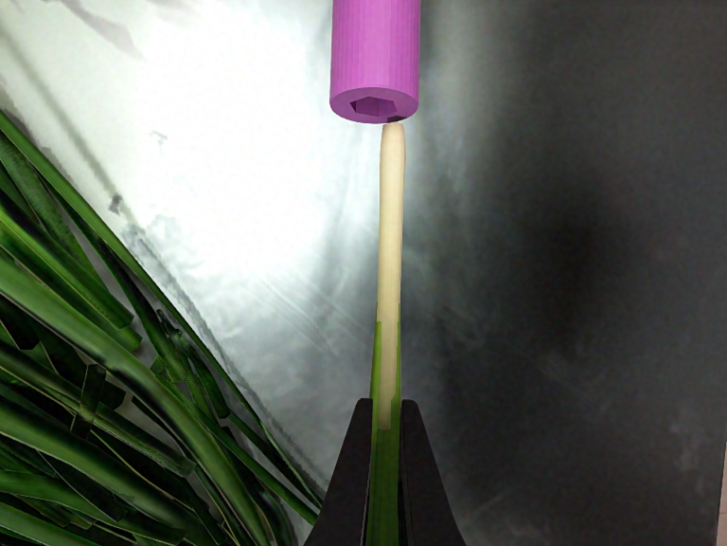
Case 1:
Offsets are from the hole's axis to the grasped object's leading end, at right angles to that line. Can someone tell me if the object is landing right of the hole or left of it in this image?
It's landing right of it.
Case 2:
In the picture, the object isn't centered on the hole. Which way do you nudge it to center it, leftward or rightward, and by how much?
Leftward, 5.1 mm
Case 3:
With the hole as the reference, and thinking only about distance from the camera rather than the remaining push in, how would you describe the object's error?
Further from the camera than the target
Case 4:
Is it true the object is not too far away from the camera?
No
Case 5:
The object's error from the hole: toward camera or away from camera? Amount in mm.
Away from camera, 4.8 mm.
